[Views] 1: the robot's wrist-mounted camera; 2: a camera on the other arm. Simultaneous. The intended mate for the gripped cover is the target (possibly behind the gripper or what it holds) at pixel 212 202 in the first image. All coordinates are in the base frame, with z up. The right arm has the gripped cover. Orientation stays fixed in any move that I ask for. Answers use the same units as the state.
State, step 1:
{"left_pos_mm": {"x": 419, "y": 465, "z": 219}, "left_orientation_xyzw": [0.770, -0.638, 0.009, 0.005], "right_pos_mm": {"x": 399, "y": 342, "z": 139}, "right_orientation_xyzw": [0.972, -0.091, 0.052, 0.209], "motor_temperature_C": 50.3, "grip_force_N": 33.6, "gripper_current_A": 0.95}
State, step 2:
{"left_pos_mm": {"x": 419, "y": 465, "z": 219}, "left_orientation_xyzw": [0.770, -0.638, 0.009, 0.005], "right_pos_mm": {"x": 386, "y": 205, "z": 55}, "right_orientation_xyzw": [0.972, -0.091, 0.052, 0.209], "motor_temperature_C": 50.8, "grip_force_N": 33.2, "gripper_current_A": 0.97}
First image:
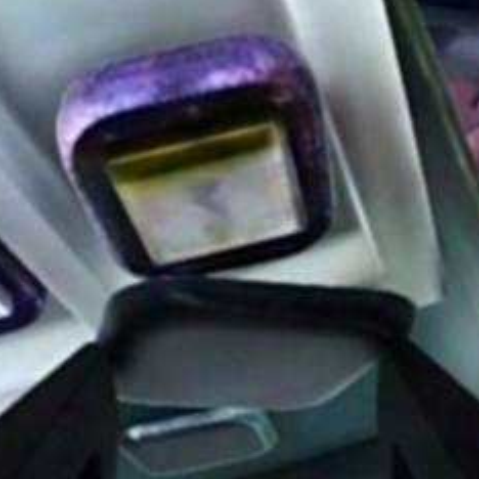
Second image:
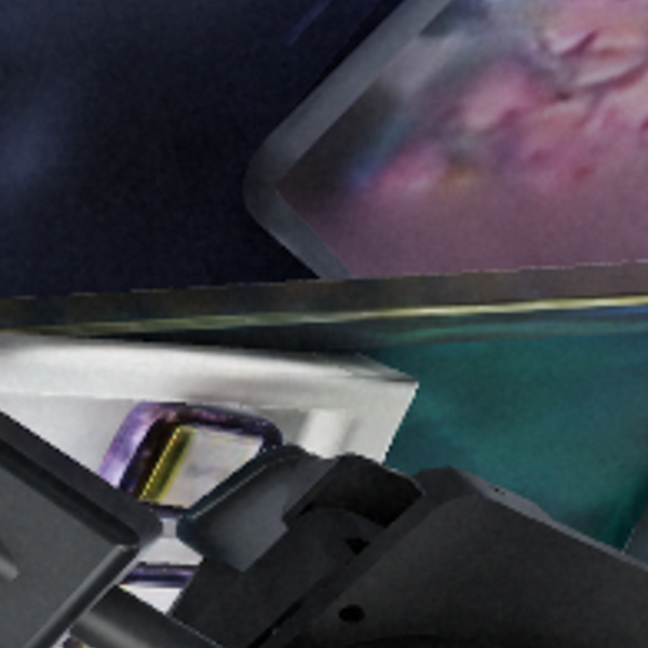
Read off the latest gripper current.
0.97 A

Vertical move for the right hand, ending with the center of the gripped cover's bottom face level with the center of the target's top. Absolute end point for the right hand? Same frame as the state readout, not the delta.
{"x": 386, "y": 205, "z": 28}
